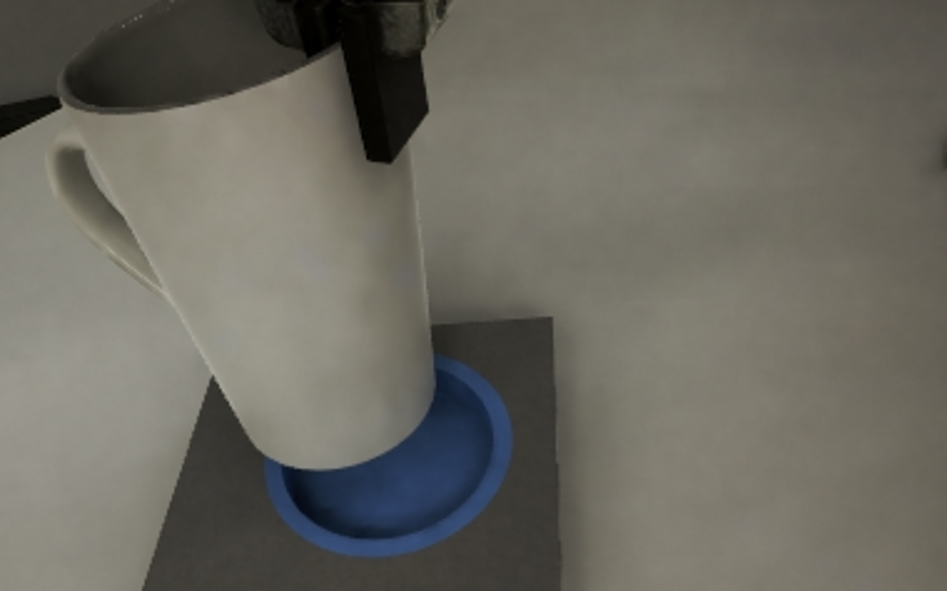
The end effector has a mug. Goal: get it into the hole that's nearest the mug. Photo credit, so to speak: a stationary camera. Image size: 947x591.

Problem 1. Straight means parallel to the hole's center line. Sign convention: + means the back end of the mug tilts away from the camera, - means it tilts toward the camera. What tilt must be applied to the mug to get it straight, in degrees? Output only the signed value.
-4
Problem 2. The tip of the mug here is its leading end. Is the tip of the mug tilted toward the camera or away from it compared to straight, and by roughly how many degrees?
Toward the camera, 4°
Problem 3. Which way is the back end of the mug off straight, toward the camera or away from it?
Away from the camera, by 4°.
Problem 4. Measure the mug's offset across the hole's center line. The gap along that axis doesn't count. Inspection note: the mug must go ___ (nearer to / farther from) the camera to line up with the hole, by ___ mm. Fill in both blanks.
Nearer to, 17.9 mm
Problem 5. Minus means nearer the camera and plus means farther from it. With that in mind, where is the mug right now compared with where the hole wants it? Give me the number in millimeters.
+17.9 mm
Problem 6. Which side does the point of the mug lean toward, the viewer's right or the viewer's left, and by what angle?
The viewer's left, 3°
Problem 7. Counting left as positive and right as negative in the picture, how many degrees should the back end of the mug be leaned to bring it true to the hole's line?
3°
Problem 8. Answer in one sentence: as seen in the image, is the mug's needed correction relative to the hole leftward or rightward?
Its needed correction is rightward.
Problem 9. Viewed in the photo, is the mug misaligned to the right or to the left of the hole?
Left
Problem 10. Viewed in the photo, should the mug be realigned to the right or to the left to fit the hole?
Right
